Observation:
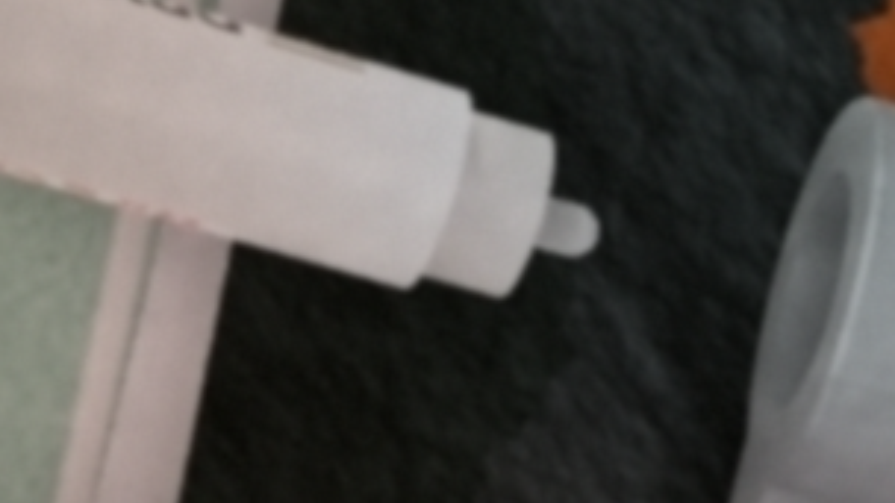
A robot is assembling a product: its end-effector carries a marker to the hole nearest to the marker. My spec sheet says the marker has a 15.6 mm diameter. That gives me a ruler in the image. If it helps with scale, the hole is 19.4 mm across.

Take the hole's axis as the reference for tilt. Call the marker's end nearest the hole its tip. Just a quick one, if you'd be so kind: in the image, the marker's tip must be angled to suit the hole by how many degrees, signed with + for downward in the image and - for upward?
-2°

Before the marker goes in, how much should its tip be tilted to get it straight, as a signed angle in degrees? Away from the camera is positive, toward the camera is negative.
-6°
